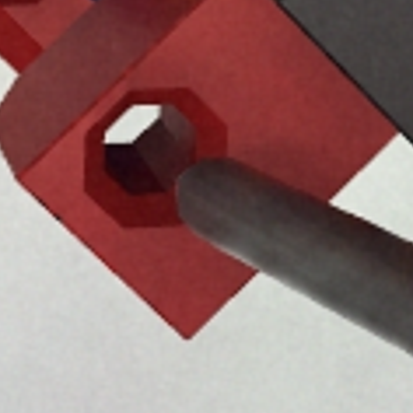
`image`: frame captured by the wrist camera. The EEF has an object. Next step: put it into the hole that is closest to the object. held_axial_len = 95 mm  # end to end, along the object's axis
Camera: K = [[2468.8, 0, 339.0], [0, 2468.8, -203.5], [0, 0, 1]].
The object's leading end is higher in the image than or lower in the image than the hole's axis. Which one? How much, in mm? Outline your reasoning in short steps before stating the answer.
Leading end at (188, 183), hole at (156, 158)
Gap along the axis ≈ 1.8 mm
Pushed straight in, it lands at (182, 175)
Its miss has a component of 19.7 px down in the image
Scale that way ≈ 12.09 px/mm
Offset = 19.7 / 12.09 = 1.6 mm
Answer: Lower, 1.6 mm

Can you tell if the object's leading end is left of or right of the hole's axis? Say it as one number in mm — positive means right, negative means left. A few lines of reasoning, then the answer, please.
Leading end at (188, 183), hole at (156, 158)
Gap along the axis ≈ 1.8 mm
Pushed straight in, it lands at (182, 175)
Its miss has a component of 26.2 px right
Scale that way ≈ 12.55 px/mm
Offset = 26.2 / 12.55 = 2.1 mm
Answer: +2.1

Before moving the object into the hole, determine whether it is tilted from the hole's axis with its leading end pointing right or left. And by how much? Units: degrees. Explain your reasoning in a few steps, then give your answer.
Leading end at (188, 183)
30 mm back along its center line: (371, 277)
If it were straight, that would be at (300, 343)
The difference has a component of 74.9 px right
At about 14.45 px/mm, that's 74.9 / 14.45 = 5.2 mm
Its back end leans asin(5.2 / 30) = 10° that way, so its leading end points left
Answer: Left, 10°

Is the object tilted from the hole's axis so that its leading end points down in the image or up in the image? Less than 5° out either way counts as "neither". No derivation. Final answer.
Down
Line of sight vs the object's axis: 27°
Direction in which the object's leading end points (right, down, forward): [-0.46, -0.07, 0.88]
